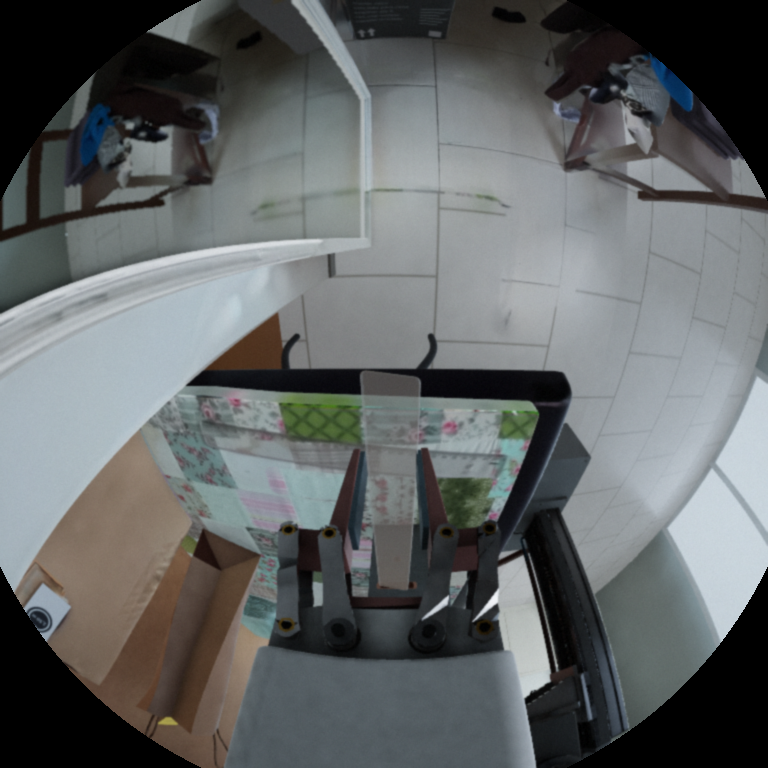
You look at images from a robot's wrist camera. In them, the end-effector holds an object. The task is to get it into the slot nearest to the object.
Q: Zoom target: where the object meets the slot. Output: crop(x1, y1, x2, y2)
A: crop(340, 520, 440, 620)
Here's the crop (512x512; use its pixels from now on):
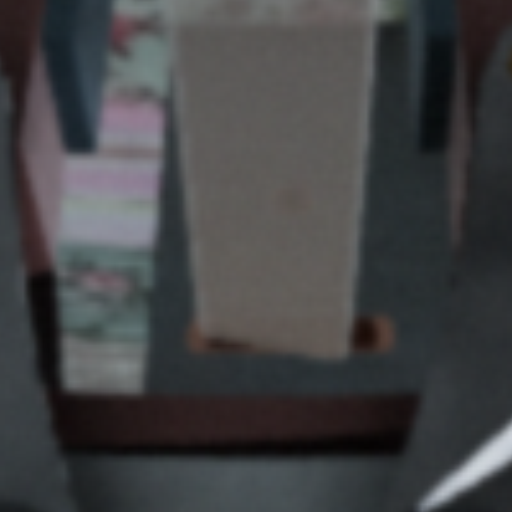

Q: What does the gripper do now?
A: Tilt the object's back end 5° closer to the camera, pivoting on its leading end. Turn it 12° counterclockwise, as seen from its back end. Move the object 4 mm right and 3 mm farther from the camera. Then slide it straight in.
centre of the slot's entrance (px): (290, 334)
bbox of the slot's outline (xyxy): [202, 318, 378, 350]
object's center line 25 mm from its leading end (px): (272, 289)
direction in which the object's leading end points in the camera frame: [0.03, 0.92, 0.40]
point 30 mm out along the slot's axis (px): (288, 277)

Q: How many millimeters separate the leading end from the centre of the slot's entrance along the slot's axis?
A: Can't tell exactly from this far: probably 0 to 29 mm. A closer look would help.
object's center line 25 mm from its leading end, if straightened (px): (269, 299)
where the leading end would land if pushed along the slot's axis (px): (273, 348)
